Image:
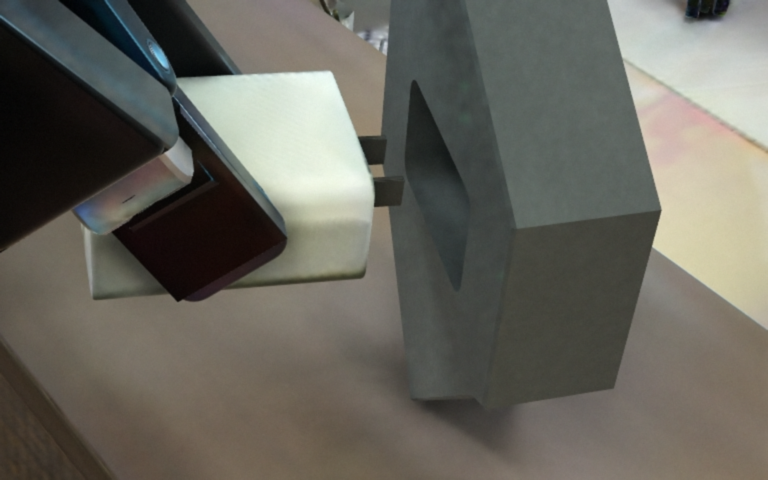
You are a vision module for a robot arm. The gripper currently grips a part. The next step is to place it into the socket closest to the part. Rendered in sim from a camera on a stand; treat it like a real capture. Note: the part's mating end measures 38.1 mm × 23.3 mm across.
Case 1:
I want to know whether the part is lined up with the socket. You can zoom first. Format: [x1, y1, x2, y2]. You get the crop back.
[110, 0, 550, 440]
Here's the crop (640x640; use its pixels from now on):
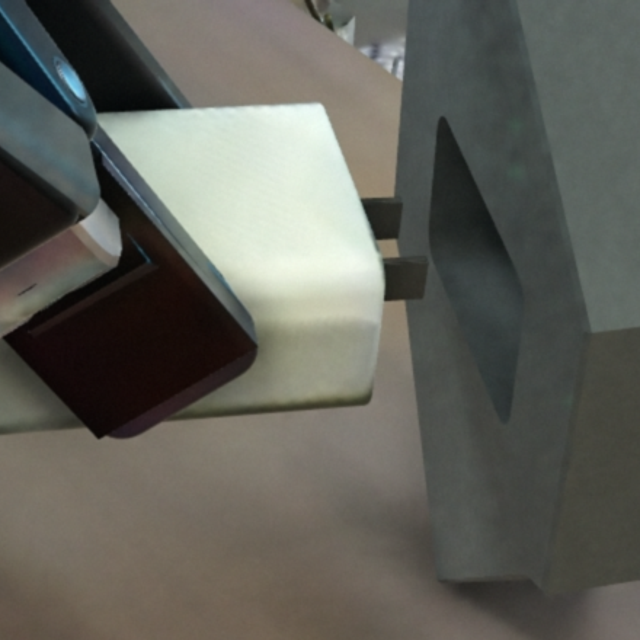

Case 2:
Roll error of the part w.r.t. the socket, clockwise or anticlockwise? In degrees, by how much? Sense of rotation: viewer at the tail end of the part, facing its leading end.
Anticlockwise, 2°

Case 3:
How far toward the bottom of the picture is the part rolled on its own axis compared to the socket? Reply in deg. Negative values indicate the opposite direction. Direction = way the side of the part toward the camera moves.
-2
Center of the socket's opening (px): (472, 267)
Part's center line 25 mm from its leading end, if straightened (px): (218, 269)
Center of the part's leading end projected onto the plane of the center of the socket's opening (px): (471, 240)

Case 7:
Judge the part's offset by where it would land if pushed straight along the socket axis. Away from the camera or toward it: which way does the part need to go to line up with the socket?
away

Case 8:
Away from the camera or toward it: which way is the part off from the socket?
toward

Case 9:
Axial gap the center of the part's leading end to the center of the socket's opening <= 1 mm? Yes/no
No

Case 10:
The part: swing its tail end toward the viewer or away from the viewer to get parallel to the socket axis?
Away

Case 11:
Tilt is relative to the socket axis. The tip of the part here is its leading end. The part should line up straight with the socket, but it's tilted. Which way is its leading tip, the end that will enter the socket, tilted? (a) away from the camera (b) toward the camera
a
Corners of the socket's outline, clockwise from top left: (439, 104), (527, 293), (506, 438), (426, 245)

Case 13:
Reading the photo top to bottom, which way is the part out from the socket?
Toward the top

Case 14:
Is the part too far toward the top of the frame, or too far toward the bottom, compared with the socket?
Too far toward the top
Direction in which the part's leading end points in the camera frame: [0.96, -0.08, 0.25]
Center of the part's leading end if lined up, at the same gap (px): (413, 274)
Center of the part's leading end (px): (412, 247)
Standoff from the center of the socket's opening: 7.8 mm
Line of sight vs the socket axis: 75°

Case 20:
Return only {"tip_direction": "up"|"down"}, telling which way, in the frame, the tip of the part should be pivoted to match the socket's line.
{"tip_direction": "up"}

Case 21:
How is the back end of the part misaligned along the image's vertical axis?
Tilted up
